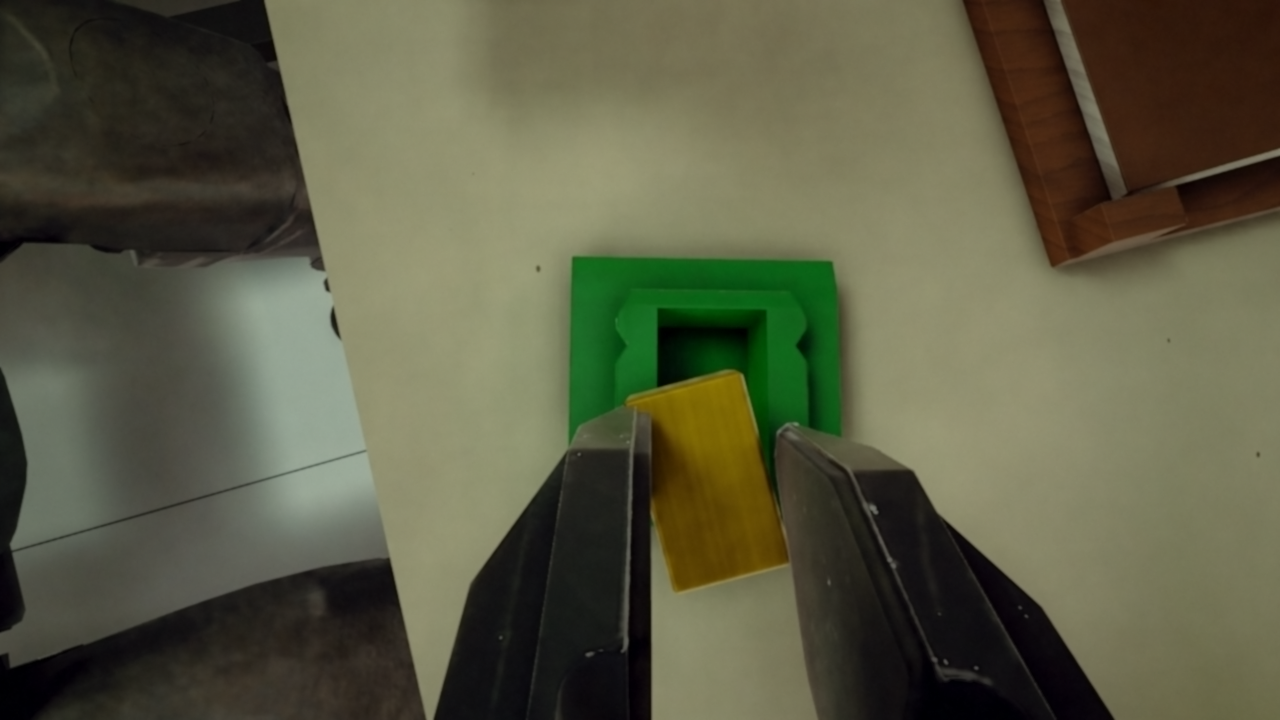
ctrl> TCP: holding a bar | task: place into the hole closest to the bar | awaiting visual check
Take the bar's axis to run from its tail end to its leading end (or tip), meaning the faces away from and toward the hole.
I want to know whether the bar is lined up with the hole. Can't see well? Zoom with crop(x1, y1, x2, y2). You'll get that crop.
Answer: crop(400, 170, 950, 720)
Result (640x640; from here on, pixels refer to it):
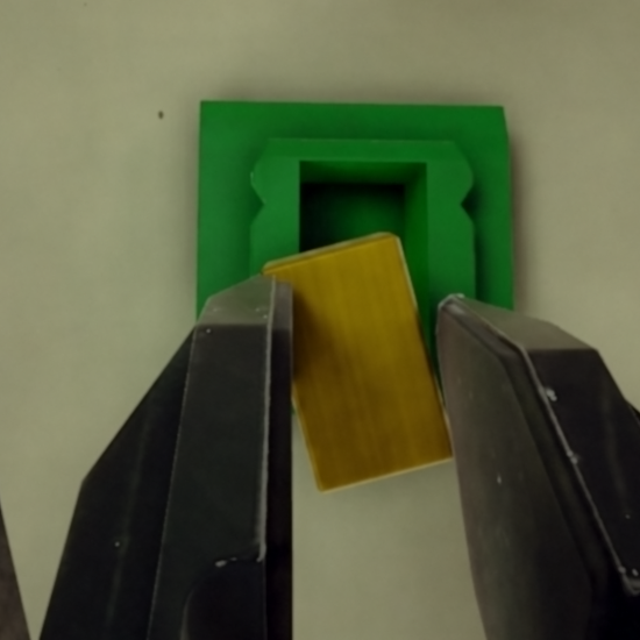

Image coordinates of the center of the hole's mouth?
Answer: [363, 262]

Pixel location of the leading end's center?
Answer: [350, 347]

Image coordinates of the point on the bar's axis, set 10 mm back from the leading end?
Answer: [355, 358]

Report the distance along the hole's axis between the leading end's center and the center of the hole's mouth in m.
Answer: Unclear when looking along the axis: about 0.002 to 0.015 m. A side view would settle it.

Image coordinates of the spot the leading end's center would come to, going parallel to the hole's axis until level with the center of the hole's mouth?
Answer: [344, 348]

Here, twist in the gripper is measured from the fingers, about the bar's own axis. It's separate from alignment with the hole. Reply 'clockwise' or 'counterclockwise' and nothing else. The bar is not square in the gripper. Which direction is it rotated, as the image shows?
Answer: counterclockwise

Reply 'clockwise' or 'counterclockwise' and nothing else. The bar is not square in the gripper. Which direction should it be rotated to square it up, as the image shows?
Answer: clockwise

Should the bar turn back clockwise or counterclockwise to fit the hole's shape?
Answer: clockwise

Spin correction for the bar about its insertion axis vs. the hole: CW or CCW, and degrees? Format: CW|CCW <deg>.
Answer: CW 15

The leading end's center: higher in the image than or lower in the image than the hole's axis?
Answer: Lower

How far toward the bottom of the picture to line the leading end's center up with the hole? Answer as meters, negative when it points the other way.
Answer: -0.011

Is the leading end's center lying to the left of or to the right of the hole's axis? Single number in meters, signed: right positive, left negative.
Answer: -0.003

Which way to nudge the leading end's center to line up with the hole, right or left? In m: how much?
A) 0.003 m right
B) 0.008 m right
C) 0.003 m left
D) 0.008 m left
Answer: A

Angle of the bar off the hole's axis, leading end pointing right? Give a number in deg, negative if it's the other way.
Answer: 4

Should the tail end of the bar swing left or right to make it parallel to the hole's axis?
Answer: Right

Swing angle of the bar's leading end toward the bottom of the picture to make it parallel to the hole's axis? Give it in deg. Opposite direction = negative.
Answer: 8

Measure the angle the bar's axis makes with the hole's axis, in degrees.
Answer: 9
